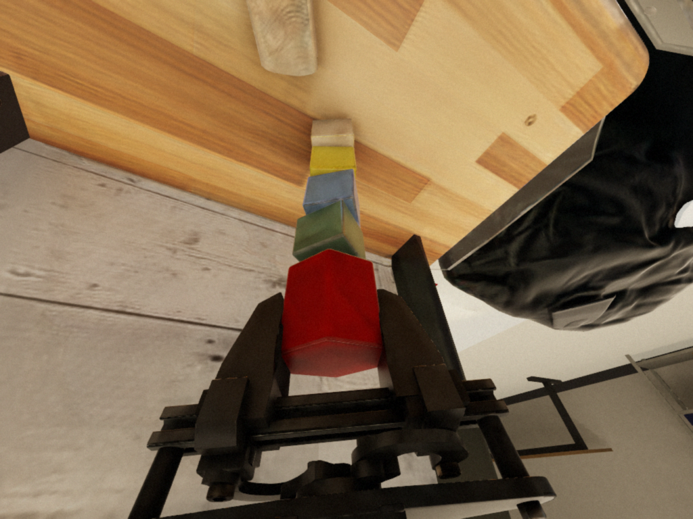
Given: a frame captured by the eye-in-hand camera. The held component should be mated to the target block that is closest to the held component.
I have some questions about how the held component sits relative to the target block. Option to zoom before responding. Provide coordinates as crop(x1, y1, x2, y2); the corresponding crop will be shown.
crop(210, 130, 440, 360)
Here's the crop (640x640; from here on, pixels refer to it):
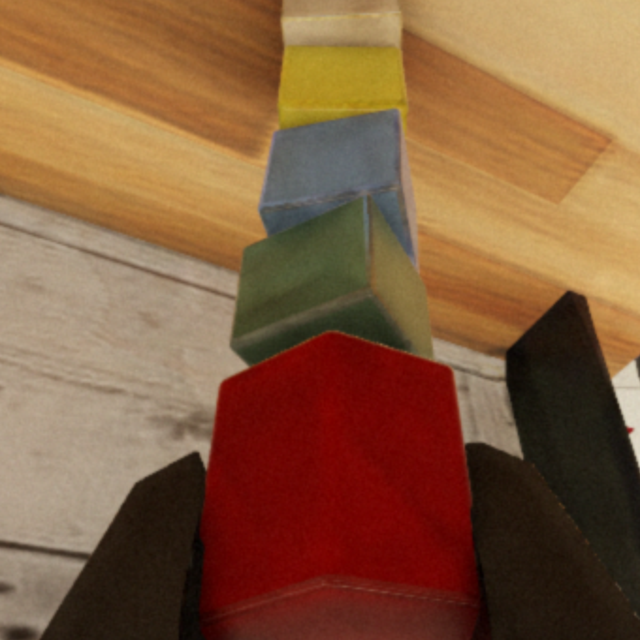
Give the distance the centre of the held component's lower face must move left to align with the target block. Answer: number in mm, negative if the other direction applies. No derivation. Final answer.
0.4
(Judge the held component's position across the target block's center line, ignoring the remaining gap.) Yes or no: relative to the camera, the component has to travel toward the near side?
No
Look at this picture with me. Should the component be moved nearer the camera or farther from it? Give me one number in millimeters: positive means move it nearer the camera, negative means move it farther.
-2.8 mm
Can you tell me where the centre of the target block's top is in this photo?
[337, 367]
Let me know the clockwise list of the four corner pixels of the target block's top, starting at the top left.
[225, 349], [374, 289], [440, 384], [308, 430]
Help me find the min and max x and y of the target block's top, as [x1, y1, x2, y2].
[225, 289, 440, 430]
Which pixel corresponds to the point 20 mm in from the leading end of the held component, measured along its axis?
[345, 515]
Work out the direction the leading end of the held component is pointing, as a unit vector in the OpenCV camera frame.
[-0.07, -0.76, 0.65]
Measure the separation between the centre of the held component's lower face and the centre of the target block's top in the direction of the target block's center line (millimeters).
12.3
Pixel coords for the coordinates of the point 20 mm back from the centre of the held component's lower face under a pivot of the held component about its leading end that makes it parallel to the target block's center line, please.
[344, 514]
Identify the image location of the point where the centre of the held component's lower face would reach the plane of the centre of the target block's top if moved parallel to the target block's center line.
[339, 357]
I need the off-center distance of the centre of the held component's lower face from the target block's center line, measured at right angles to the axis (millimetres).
2.8
